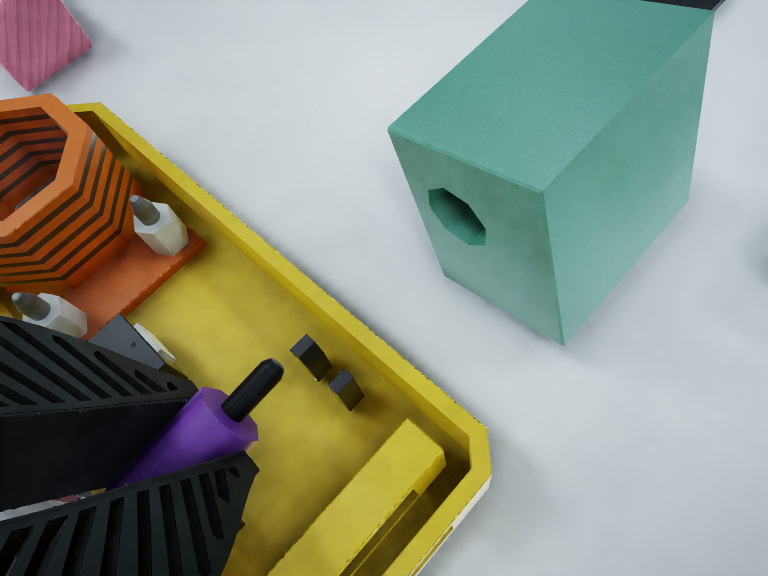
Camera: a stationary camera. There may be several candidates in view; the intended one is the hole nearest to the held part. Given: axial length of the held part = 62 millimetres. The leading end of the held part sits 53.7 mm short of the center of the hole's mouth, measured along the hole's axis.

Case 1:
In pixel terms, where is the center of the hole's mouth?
(456, 217)
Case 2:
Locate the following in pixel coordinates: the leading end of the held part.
(278, 363)
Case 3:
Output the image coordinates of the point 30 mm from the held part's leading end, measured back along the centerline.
(184, 462)
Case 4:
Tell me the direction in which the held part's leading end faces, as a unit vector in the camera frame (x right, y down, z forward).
[0.69, -0.73, -0.01]
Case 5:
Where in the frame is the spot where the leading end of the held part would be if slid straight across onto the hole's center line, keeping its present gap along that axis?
(294, 380)
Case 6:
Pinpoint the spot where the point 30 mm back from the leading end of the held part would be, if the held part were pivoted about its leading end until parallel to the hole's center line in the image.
(172, 467)
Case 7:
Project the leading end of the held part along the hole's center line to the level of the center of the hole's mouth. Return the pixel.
(439, 204)
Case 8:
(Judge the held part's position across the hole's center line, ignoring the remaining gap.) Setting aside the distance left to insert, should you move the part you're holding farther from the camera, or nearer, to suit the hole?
Nearer
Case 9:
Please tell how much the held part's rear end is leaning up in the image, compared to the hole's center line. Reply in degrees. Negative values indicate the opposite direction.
-2
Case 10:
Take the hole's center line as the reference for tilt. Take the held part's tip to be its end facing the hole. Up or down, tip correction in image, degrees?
Down 2°
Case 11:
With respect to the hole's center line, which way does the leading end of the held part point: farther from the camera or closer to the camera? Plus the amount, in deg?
Closer, 14°
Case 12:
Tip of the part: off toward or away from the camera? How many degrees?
Toward, 14°
